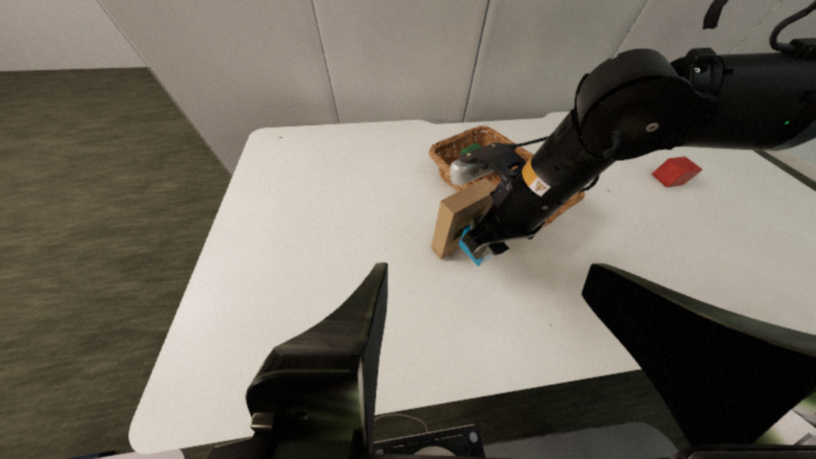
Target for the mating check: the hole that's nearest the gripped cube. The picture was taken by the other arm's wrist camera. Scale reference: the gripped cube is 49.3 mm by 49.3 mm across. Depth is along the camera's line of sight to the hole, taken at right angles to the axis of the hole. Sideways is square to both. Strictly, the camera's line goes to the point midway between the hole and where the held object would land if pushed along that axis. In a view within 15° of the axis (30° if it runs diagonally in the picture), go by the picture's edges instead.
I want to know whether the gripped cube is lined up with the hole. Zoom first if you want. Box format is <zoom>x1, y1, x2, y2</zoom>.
<zoom>410, 170, 520, 280</zoom>
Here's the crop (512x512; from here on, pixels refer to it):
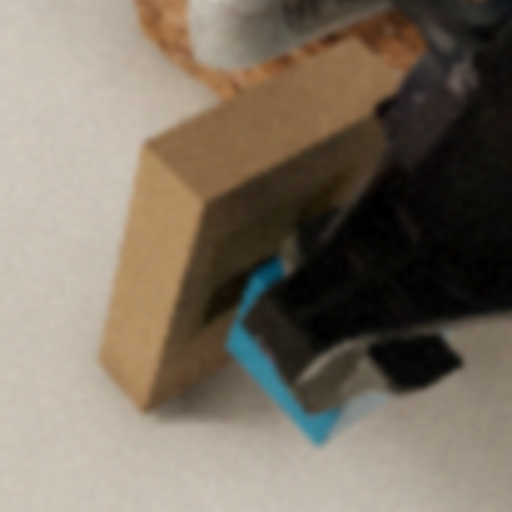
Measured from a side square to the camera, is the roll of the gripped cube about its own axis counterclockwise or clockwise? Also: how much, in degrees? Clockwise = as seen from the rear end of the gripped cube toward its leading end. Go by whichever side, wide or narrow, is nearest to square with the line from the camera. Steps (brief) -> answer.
Across its leading end, its midline runs from (237,311) to (342,247)
Square to the camera, that would run from (238,325) to (344,231)
So it's rolled about 32° clockwise
Final answer: Clockwise, 32°
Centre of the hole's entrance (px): (269,255)
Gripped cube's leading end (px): (290,279)
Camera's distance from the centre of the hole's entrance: 41.9 cm
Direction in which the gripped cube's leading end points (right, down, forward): [-0.56, -0.70, 0.45]
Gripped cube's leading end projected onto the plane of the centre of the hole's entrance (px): (265,253)
